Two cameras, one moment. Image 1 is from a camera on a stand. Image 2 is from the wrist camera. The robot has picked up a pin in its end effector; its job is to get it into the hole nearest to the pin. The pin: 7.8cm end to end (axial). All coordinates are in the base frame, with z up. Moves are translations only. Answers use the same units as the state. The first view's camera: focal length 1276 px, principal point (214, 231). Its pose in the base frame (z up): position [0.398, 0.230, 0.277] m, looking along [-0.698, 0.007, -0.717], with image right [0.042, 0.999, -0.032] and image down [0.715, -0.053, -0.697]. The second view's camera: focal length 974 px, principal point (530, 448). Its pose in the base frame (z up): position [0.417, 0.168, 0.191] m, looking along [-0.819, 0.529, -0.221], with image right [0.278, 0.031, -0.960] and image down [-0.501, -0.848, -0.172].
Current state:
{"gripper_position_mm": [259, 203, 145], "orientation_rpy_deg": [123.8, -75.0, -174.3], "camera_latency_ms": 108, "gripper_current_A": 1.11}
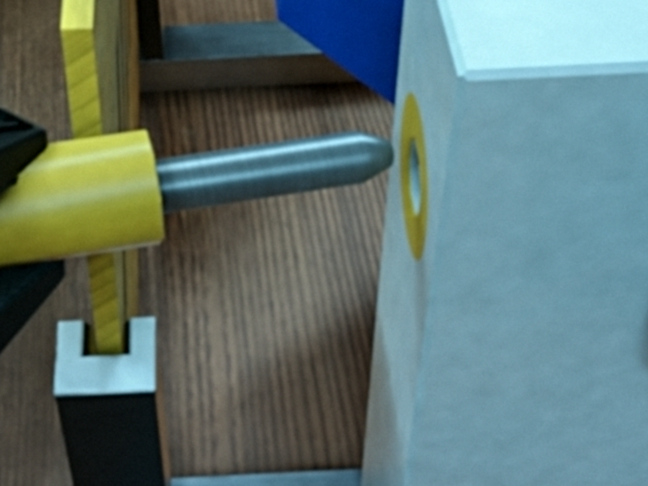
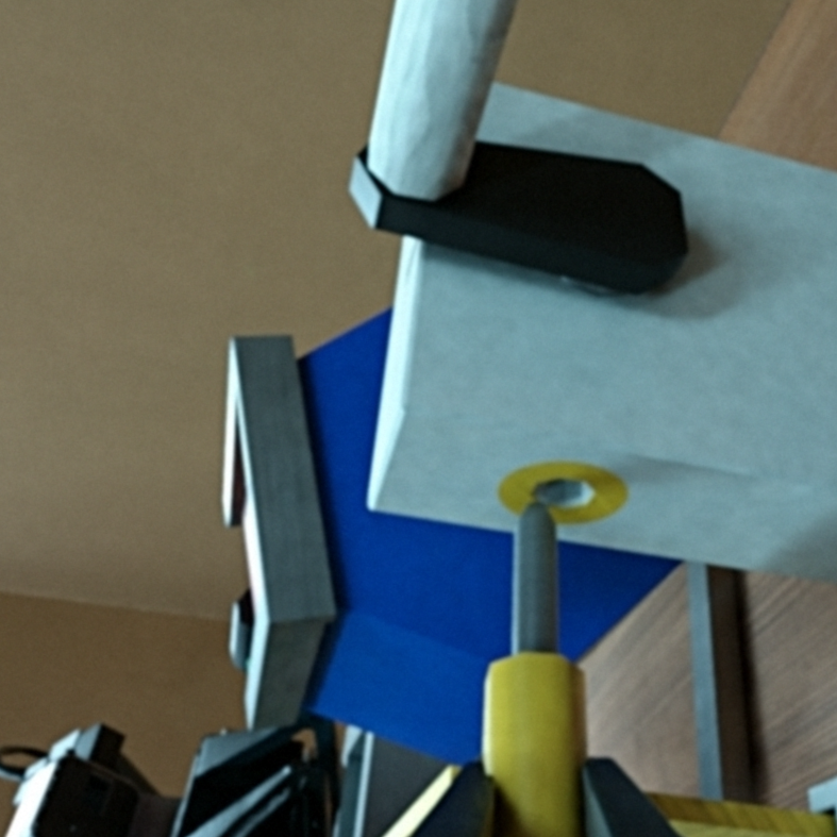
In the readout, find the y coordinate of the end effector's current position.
203
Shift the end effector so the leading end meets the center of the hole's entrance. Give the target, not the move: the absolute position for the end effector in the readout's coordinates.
[259, 207, 140]
